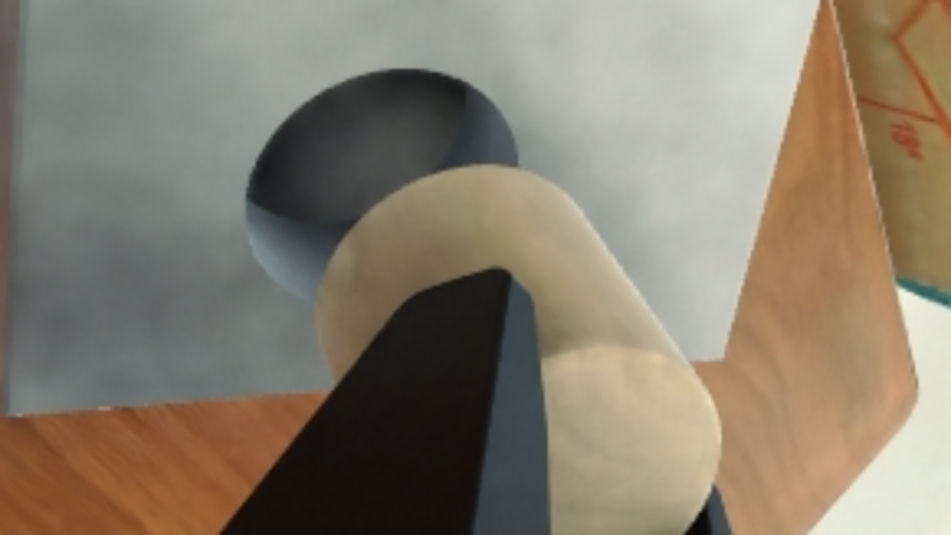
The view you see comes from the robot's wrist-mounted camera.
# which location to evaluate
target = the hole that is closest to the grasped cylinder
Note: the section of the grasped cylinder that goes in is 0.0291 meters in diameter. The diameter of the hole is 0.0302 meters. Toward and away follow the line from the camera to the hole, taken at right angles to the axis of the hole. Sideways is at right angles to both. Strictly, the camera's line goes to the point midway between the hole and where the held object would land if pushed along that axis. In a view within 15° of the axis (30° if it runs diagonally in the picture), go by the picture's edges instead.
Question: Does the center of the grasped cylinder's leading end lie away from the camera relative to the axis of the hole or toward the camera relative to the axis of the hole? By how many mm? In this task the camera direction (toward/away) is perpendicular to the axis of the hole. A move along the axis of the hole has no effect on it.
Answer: 1.6 mm away

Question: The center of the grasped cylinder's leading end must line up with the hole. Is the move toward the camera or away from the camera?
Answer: toward

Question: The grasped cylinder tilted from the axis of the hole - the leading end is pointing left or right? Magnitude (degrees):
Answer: 1° left

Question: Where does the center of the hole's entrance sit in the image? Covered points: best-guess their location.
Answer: [385, 193]

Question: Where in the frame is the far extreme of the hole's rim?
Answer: [437, 290]

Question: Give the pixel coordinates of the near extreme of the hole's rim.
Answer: [327, 88]

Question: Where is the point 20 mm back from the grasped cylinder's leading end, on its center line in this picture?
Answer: [528, 415]

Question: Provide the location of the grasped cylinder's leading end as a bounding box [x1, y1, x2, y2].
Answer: [314, 162, 592, 408]

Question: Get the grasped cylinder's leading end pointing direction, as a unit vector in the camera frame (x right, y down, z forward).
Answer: [-0.34, -0.47, 0.81]

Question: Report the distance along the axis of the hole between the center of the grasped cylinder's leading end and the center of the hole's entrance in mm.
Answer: 17.6 mm

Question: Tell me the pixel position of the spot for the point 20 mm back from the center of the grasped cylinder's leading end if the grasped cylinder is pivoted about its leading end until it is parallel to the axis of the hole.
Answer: [526, 416]

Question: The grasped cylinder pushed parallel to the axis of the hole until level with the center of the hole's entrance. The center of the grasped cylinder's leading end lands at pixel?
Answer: [405, 196]
